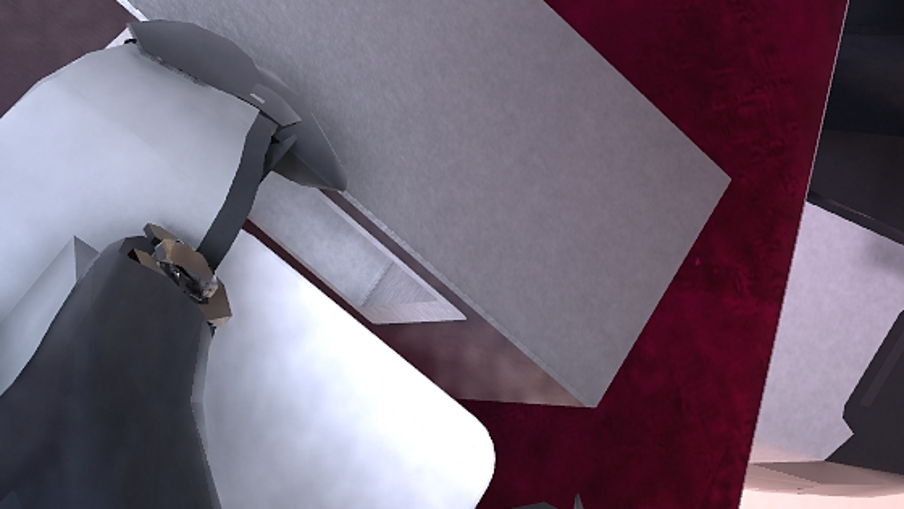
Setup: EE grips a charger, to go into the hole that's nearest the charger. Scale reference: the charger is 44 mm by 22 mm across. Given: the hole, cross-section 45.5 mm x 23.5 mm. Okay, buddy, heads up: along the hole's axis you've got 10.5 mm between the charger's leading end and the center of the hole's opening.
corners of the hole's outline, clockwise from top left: (102, 90), (149, 51), (439, 300), (359, 307)
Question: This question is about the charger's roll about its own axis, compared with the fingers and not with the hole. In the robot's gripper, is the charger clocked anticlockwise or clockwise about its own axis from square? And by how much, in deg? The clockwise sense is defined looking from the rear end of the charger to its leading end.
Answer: 2.7 degrees anticlockwise
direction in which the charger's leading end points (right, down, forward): [0.56, -0.75, 0.35]
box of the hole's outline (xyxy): [102, 51, 439, 307]
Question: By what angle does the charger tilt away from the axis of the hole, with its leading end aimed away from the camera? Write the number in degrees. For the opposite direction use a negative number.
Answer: +1.2
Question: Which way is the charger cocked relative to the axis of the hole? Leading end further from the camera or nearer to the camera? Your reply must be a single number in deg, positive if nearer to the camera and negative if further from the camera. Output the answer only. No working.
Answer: -1.2
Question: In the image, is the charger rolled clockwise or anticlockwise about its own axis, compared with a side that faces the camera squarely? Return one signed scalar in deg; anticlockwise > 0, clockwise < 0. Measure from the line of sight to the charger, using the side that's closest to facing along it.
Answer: -14.8
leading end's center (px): (333, 334)
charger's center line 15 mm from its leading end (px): (262, 438)
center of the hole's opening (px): (264, 191)
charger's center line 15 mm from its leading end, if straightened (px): (261, 438)
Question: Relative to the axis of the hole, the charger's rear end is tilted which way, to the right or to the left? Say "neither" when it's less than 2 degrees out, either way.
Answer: neither
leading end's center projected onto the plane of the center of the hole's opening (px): (381, 265)
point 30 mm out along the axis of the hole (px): (118, 387)
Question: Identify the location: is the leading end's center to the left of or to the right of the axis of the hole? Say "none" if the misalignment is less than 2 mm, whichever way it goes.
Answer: right
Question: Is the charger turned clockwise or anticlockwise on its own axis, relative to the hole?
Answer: anticlockwise
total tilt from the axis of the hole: 1.2 degrees
